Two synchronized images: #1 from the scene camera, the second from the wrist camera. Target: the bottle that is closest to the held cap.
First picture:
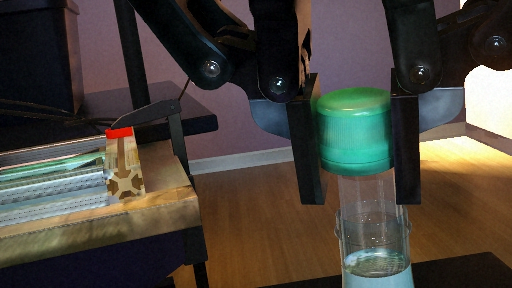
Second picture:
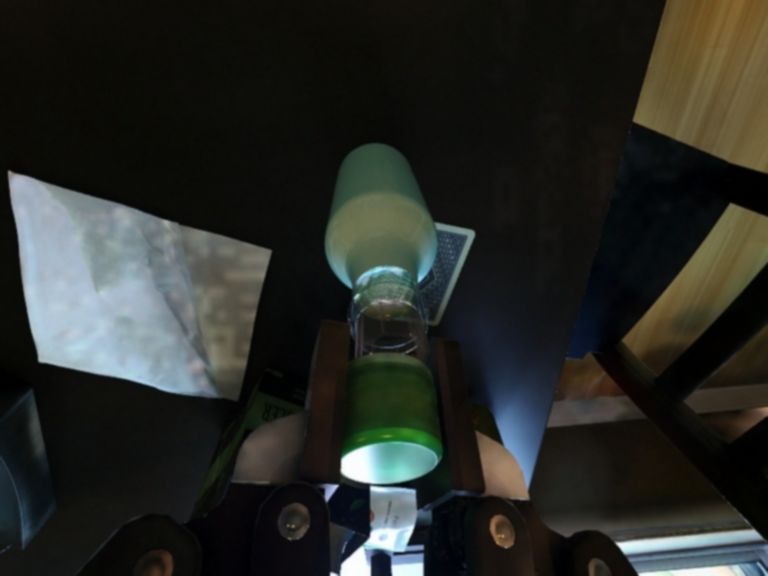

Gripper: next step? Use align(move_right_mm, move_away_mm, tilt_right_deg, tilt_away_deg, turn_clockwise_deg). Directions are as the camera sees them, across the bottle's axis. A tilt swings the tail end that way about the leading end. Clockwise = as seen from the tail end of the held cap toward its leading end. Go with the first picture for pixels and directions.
align(2.4, 2.8, -2, 8, 0)
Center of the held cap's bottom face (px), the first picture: (358, 159)
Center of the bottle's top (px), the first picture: (367, 172)
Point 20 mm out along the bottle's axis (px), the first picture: (362, 112)
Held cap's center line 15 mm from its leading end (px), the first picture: (355, 114)
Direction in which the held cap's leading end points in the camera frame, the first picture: [0.12, 0.92, 0.36]
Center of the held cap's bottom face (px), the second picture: (382, 382)
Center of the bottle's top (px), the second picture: (392, 360)
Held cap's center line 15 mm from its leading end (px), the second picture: (386, 439)
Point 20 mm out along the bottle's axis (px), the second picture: (398, 424)
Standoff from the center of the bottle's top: 5.5 mm
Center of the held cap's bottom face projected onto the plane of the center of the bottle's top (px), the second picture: (382, 366)
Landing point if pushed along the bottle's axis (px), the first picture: (360, 176)
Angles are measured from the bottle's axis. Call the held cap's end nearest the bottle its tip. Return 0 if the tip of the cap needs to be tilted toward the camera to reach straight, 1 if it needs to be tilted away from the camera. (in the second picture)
1
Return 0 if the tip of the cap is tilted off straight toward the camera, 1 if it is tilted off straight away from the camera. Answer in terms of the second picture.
0
